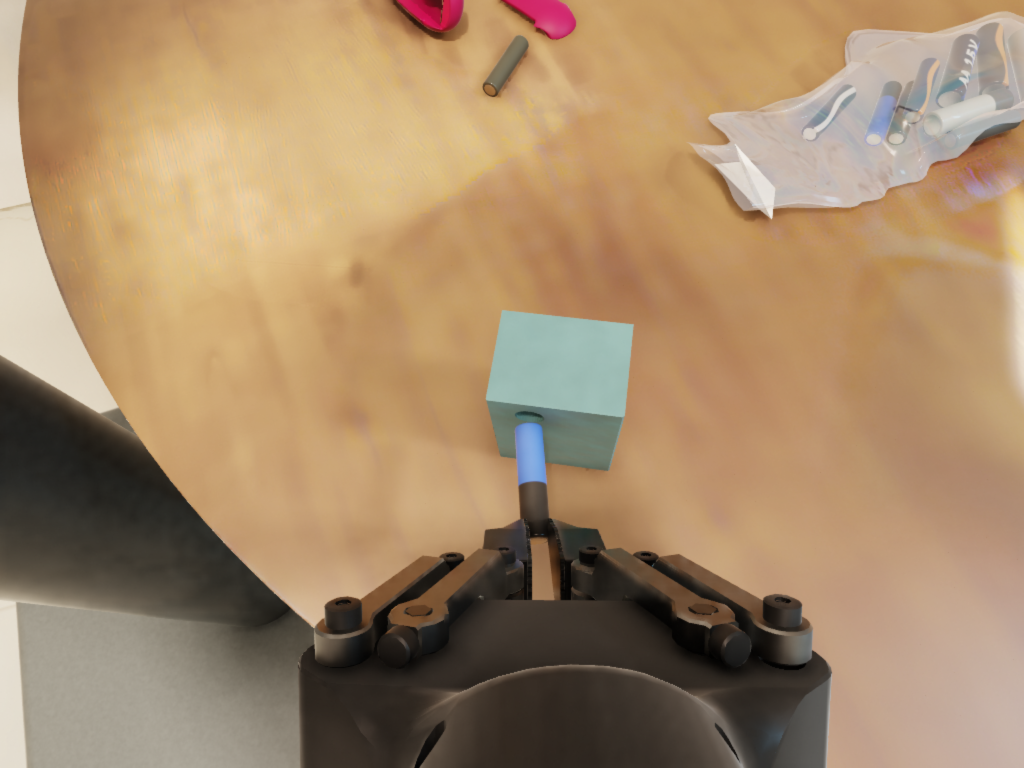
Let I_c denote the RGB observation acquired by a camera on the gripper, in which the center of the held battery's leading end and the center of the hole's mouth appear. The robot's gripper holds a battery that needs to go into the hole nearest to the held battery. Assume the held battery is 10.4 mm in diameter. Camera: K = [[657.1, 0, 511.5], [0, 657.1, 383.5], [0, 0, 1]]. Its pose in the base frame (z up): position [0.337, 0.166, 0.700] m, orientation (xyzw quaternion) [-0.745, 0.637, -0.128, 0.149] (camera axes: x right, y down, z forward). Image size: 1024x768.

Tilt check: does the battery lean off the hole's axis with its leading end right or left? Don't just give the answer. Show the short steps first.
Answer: Leading end at [528, 425]
30 mm back along its center line: [533, 501]
If it were straight, that would be at [516, 503]
The difference has a component of 17.0 px right
At about 2.79 px/mm, that's 17.0 / 2.79 = 6.1 mm
Its back end leans asin(6.1 / 30) = 12° that way, so its leading end points left
Final answer: Left
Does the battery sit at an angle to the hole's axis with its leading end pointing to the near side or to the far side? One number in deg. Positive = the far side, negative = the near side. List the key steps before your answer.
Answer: If it were straight, the battery would be seen about 71° from end-on
It's seen about 64° from end-on
Its back end leans 71 - 64 = 7° to the near side, so its leading end points to the far side
Final answer: 7
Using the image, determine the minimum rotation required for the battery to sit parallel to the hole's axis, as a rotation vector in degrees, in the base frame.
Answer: [0, -7, -12]
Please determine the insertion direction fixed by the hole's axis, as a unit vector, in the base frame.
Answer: [1.00, 0.00, 0.00]
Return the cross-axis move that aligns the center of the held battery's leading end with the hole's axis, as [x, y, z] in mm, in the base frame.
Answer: [0.0, 0.0, 0.3]
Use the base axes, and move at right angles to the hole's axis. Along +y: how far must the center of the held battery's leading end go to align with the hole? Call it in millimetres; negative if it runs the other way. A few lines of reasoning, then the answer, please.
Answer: Move right ≈ 0.0 mm, along [0.00, -1.00, -0.03]
Move to the far side ≈ -0.3 mm, along [0.00, 0.03, -1.00]
y: 0.0 × -1.0 + -0.3 × 0.03 = 0.0 mm
Final answer: 0.0
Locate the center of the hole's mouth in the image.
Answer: [529, 416]
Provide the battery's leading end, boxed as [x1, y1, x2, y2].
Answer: [514, 419, 541, 431]
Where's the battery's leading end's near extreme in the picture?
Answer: [528, 419]
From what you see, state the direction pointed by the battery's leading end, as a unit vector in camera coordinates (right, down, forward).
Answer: [-0.05, -0.87, 0.49]
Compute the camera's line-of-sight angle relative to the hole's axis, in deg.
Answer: 70
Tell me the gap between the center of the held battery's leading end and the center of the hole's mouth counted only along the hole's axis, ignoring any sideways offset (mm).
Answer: 3.5
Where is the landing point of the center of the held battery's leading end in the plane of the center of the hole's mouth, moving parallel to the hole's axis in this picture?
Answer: [529, 417]
